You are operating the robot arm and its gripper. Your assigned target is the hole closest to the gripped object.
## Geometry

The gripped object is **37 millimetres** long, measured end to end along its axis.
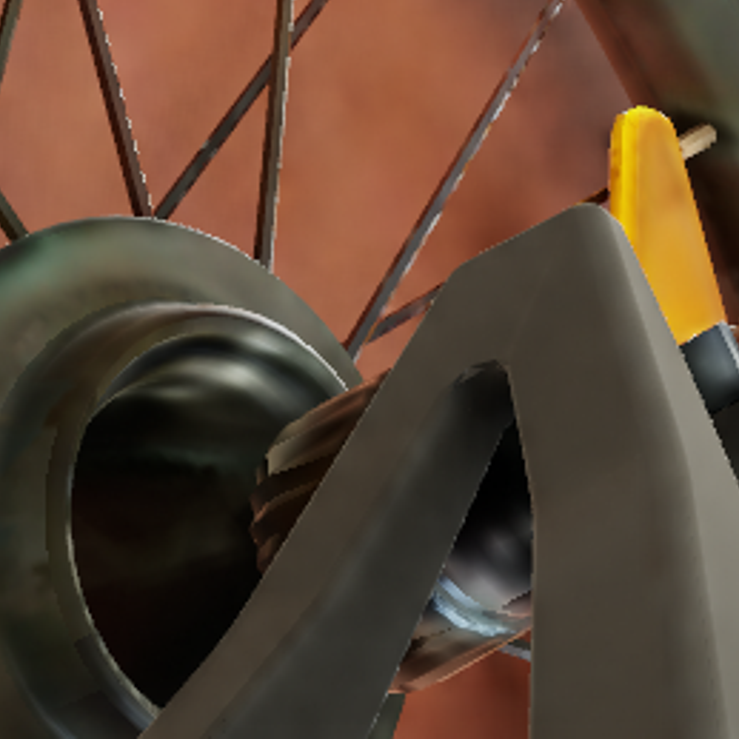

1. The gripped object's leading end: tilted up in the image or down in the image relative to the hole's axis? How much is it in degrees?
Down, 11.2 deg

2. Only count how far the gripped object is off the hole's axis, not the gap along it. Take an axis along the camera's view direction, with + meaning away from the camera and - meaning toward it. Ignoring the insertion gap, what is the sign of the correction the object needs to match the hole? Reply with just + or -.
-

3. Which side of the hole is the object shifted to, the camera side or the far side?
The far side, 2 mm.

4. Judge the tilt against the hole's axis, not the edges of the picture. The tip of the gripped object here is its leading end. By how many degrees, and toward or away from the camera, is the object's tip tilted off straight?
8.8 degrees, toward the camera.

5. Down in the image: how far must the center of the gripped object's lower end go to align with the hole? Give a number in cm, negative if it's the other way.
-0.5

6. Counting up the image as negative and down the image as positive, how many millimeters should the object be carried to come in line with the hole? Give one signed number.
-5 mm
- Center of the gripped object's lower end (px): (342, 562)
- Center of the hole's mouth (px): (244, 526)
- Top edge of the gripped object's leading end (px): (288, 434)
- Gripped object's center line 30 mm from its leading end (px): (629, 402)
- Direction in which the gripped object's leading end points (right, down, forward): [-0.78, 0.50, 0.38]
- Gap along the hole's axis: 0.8 cm
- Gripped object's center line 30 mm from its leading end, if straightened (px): (625, 486)
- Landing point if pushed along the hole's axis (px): (276, 580)
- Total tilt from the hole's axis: 14.2 deg
